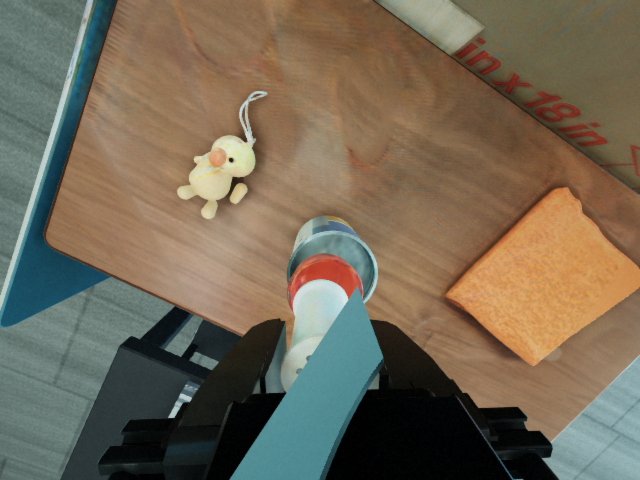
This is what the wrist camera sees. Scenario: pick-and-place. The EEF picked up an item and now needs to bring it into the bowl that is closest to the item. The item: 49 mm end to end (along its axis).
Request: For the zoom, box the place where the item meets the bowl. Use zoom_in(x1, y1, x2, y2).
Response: zoom_in(230, 180, 410, 360)
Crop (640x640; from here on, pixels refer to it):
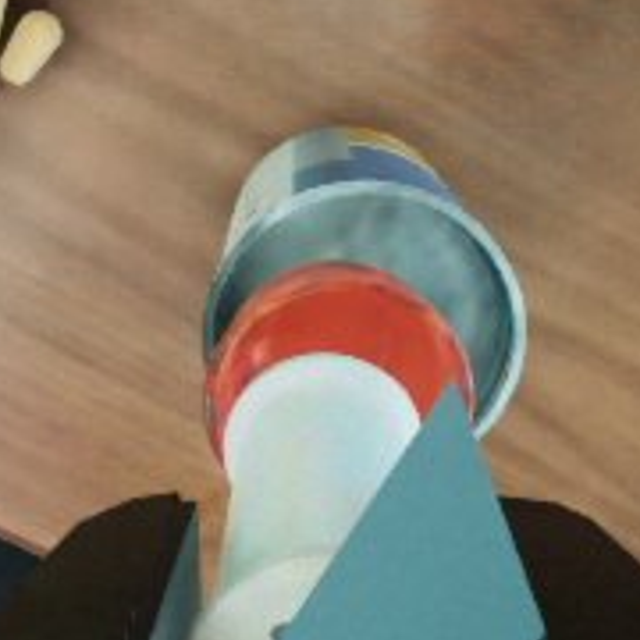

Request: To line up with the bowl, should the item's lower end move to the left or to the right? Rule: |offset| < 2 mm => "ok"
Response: right

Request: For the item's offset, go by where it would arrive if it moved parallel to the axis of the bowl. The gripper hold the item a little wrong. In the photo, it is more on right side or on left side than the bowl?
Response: Left side

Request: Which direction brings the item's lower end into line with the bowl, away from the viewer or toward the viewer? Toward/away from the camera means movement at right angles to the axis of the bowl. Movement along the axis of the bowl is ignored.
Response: away

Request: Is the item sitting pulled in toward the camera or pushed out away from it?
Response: Pulled in toward the camera, 5 mm.

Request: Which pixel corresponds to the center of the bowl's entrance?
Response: (339, 408)

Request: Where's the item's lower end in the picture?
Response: (323, 445)

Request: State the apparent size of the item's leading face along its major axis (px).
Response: 199

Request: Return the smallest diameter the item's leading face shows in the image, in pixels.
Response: 181

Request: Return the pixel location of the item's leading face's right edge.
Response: (422, 437)

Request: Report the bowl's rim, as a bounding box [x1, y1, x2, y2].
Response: [215, 290, 461, 517]

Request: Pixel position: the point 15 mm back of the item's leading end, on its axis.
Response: (325, 500)

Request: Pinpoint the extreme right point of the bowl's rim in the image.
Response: (462, 396)

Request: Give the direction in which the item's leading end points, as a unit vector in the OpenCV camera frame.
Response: [-0.01, -0.23, 0.97]

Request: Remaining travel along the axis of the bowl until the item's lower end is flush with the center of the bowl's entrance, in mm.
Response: 22 mm

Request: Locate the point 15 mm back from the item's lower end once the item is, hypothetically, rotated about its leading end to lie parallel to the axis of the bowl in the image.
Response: (327, 502)

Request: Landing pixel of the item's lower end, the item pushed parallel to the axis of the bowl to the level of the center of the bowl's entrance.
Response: (319, 383)
